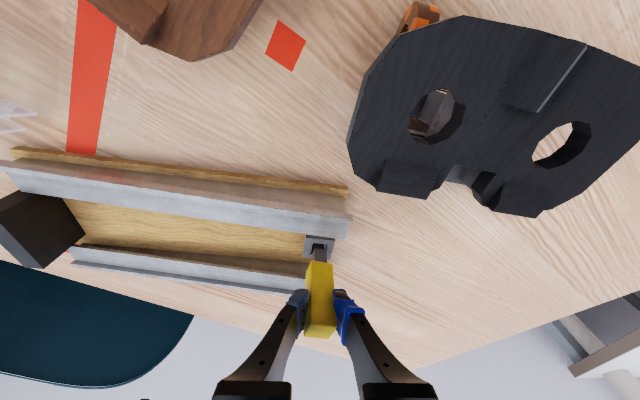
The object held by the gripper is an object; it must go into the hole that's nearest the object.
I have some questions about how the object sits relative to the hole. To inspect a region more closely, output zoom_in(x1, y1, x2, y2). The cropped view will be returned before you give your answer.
zoom_in(260, 200, 360, 300)
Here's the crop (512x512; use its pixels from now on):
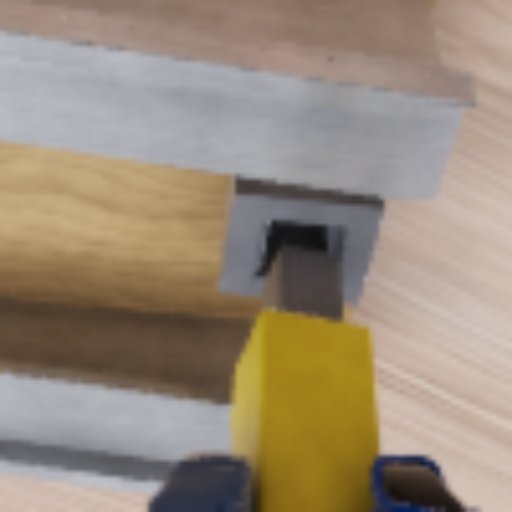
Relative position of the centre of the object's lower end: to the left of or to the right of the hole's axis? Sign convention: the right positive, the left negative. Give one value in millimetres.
+0.1
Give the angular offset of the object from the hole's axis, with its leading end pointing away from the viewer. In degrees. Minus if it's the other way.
0
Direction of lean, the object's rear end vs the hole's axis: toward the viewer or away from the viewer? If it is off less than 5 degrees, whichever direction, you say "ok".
ok
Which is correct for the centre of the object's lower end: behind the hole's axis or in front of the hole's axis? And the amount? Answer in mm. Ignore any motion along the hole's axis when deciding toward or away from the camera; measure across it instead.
0.2 mm behind
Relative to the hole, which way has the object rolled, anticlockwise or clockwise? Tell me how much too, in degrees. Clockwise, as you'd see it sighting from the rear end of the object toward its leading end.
Can't tell exactly from this view: probably between 32 degrees clockwise and 4 degrees clockwise. A closer look or another angle would help.
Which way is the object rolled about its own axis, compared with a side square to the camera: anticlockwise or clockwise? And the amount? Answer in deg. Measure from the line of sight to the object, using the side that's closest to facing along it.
Can't tell exactly from this view: probably between 32 degrees clockwise and 4 degrees clockwise. I'd look again from closer, or from another side.
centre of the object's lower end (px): (300, 264)
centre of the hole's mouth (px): (299, 252)
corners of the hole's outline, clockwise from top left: (265, 221), (345, 229), (332, 282), (255, 275)
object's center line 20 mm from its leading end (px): (302, 354)
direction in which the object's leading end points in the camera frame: [-0.02, -0.59, 0.81]
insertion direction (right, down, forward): [-0.01, -0.59, 0.81]
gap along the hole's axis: 2.8 mm
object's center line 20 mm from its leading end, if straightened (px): (301, 354)
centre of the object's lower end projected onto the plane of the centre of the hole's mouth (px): (300, 253)
